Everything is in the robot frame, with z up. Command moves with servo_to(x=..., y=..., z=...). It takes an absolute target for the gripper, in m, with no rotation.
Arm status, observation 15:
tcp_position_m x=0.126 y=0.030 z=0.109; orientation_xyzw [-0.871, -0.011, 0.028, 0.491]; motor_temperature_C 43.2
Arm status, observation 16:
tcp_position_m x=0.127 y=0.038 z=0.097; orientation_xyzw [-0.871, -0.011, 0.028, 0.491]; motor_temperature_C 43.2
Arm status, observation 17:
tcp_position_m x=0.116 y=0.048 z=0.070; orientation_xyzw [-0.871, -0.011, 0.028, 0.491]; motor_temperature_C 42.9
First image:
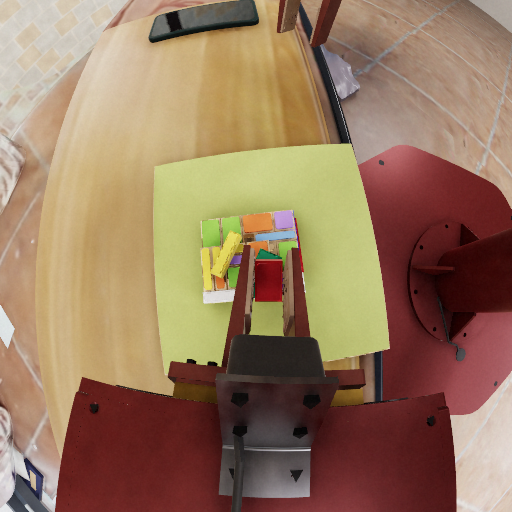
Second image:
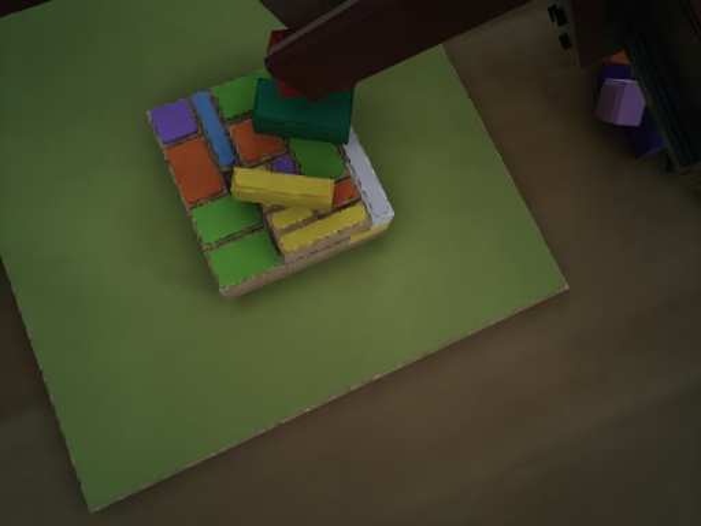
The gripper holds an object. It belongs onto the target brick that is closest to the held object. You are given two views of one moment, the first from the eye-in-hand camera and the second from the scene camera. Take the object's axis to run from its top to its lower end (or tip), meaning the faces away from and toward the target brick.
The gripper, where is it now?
x=0.116 y=0.048 z=0.070
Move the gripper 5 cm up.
servo_to(x=0.116, y=0.048, z=0.120)
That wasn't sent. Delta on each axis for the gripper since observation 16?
x=-0.011 y=0.010 z=-0.027
